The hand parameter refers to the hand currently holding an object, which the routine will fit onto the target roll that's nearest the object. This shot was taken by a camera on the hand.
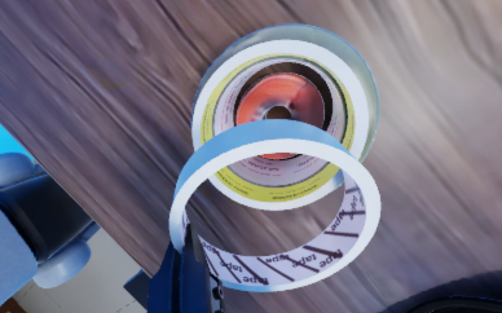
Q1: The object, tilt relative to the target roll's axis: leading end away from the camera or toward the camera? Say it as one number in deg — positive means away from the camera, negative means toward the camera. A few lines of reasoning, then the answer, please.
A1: Leading end at (260, 205)
20 mm back along its center line: (267, 230)
If it were straight, that would be at (255, 223)
The difference has a component of 3.6 px away from the camera
At about 1.74 px/mm, that's 3.6 / 1.74 = 2.1 mm
Its back end leans asin(2.1 / 20) = 6° that way, so its leading end points toward the camera
Final answer: -6
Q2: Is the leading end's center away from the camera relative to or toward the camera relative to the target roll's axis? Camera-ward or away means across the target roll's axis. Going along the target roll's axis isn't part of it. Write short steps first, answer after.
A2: Leading end at (260, 205), target roll at (269, 136)
Gap along the axis ≈ 22.2 mm
Pushed straight on, it lands at (265, 189)
Its miss has a component of 51.2 px away from the camera
Scale that way ≈ 1.62 px/mm
Offset = 51.2 / 1.62 = 31.6 mm
Final answer: away
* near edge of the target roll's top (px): (302, 40)
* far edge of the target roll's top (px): (245, 205)
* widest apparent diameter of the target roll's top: 181 px
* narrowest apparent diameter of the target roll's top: 166 px
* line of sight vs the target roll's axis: 13°
